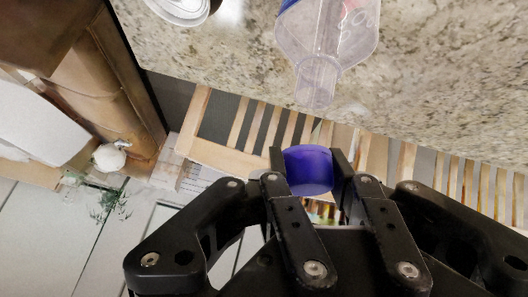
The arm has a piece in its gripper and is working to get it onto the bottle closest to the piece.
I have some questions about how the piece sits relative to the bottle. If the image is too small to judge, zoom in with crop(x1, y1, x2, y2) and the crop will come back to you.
crop(250, 40, 420, 210)
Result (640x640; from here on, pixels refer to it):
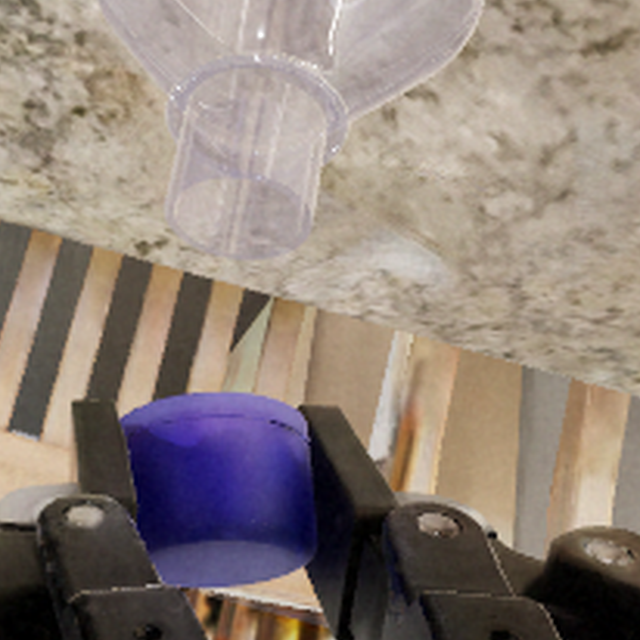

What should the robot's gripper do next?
Swing the piece's rear end 13° left, pivoting on its leading end. Shift the piece 1.7 mm left and 5.2 mm towards the camera. Then push it straight on.

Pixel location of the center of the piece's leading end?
(206, 433)

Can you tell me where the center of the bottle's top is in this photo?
(236, 218)

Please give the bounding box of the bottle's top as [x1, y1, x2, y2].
[163, 170, 312, 260]

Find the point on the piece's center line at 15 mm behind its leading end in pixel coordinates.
(212, 522)

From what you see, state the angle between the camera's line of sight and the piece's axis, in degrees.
66

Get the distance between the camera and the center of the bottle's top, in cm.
18.0 cm

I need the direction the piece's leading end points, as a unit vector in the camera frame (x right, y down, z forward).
[0.00, -0.90, 0.43]

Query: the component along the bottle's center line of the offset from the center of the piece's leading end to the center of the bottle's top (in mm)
38.3

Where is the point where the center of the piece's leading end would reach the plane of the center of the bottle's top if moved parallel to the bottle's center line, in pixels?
(243, 237)

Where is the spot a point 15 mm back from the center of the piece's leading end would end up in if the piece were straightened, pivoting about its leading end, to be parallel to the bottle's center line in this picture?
(190, 520)
